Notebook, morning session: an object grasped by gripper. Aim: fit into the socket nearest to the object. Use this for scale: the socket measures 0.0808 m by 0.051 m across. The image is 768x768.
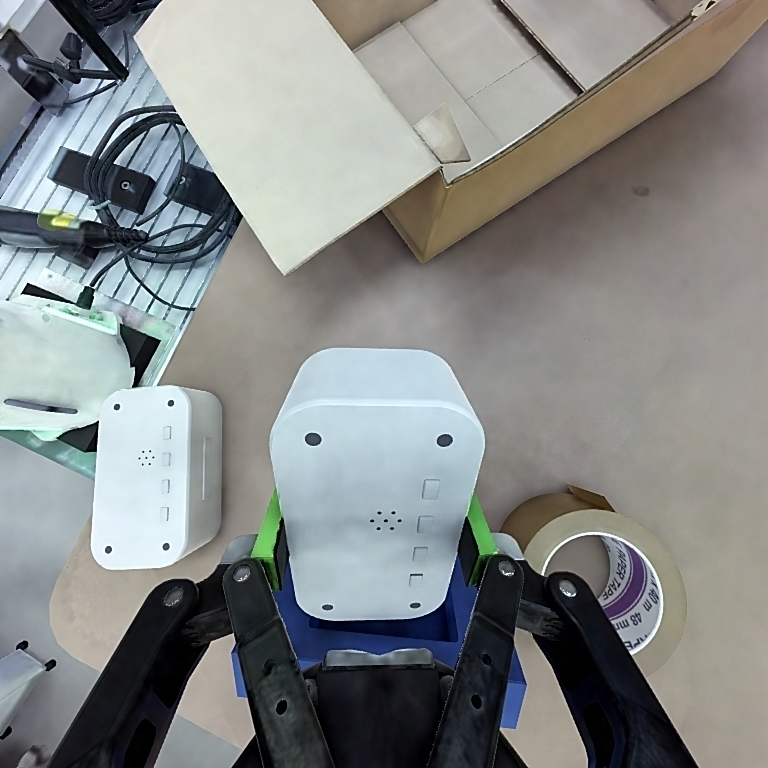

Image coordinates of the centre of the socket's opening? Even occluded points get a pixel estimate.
(385, 590)
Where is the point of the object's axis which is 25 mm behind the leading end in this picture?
(372, 551)
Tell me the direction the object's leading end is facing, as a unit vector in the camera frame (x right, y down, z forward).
[-0.04, 0.88, 0.48]
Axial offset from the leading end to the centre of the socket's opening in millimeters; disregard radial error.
13 mm
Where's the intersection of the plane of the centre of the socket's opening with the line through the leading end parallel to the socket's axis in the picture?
(370, 593)
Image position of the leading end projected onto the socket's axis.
(386, 574)
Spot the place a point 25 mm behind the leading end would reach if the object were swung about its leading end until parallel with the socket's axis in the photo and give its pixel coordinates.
(372, 542)
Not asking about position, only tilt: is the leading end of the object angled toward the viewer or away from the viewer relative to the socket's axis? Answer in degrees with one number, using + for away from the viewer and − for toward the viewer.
12
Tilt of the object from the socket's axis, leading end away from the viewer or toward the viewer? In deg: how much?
away, 12°
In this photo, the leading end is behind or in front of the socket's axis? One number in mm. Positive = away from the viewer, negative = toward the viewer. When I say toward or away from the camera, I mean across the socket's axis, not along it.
-2
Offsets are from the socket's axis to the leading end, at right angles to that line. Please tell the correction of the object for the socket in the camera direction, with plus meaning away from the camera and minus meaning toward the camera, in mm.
+2 mm
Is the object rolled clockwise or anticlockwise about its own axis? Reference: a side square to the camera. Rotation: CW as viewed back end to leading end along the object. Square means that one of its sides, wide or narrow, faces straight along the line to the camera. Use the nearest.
anticlockwise
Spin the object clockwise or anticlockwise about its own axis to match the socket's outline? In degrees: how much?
clockwise, 7°
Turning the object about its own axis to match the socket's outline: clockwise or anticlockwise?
clockwise
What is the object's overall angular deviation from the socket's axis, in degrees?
12°
